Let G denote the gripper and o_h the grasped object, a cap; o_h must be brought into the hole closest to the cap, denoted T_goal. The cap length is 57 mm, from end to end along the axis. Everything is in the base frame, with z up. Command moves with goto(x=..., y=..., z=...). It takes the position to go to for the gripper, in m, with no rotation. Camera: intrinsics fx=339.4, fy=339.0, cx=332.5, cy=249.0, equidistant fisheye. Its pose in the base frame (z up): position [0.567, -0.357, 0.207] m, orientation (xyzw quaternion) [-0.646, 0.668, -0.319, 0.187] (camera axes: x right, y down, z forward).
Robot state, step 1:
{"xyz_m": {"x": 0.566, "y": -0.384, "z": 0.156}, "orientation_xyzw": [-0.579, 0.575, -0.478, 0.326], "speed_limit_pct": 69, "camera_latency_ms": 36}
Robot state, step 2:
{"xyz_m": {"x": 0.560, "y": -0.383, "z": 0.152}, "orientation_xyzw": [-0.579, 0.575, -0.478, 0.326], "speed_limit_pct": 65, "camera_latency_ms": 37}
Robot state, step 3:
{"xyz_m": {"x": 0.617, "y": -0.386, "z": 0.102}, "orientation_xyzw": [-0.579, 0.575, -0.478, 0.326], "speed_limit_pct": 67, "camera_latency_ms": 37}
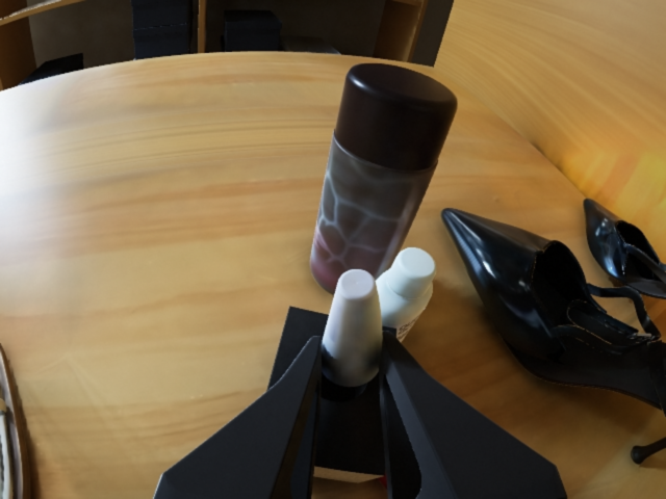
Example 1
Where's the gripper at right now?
{"x": 0.617, "y": -0.386, "z": 0.102}

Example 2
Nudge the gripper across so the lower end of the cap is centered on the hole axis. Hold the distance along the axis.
goto(x=0.613, y=-0.381, z=0.102)

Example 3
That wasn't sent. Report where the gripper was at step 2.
{"x": 0.560, "y": -0.383, "z": 0.152}
